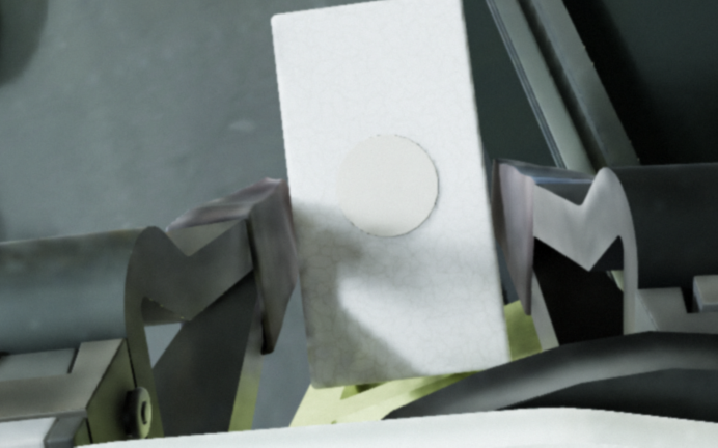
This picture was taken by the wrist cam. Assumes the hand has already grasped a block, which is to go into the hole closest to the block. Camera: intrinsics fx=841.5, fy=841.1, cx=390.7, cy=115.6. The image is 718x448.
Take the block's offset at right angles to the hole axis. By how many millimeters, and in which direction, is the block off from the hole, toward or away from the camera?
2.2 mm away from the camera

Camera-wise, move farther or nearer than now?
Nearer

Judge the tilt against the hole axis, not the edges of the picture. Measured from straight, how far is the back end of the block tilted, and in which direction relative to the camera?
3°, away from the camera

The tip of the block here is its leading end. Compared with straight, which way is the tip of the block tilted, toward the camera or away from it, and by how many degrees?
Toward the camera, 3°

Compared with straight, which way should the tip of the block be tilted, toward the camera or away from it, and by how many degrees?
Away from the camera, 3°

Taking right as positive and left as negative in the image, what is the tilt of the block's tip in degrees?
-15°

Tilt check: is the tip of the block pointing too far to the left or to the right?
left

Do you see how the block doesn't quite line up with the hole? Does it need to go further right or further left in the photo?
It needs to go further left.

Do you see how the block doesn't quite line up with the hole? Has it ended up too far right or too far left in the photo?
It's ended up too far right.

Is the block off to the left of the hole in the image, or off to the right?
It's off to the right.
